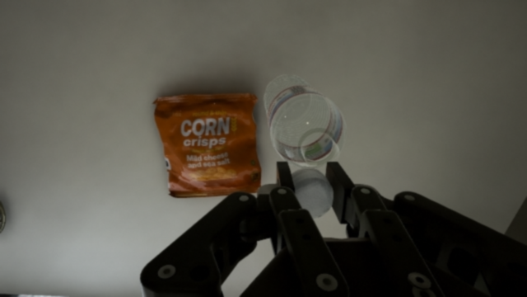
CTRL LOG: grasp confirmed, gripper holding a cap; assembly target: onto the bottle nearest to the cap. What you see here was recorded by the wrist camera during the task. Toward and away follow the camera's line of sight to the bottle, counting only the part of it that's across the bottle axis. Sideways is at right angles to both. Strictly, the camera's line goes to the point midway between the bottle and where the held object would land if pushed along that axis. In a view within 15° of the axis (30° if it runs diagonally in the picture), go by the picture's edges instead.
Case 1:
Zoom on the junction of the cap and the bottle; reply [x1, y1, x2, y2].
[220, 90, 360, 230]
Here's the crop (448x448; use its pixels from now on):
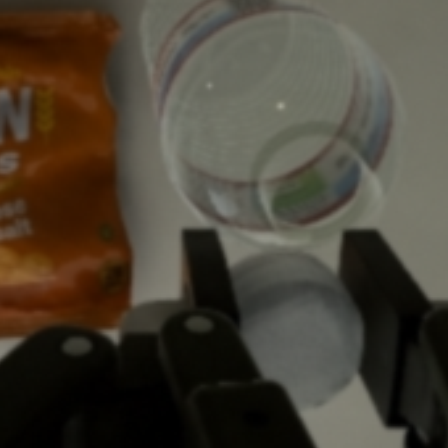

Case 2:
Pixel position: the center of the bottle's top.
(312, 184)

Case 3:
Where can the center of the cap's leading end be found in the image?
(277, 315)

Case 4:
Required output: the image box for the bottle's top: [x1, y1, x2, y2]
[249, 123, 376, 242]

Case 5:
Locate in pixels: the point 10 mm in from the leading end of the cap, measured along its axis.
(287, 338)

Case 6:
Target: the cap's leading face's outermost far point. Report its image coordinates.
(305, 370)

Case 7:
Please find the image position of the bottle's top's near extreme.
(287, 130)

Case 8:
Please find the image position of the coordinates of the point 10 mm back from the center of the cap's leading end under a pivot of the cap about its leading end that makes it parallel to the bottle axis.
(287, 343)

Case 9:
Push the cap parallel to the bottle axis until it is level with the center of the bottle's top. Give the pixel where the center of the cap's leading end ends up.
(247, 238)

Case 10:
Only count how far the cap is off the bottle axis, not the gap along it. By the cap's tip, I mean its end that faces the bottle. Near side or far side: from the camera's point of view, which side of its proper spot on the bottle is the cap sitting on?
Far side

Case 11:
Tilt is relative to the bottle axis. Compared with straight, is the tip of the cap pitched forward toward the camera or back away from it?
The tip is pitched back away from the camera.

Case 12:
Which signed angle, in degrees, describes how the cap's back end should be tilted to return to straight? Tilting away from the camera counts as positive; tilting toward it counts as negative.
+5°

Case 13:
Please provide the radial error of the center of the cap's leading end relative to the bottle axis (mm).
19.8 mm
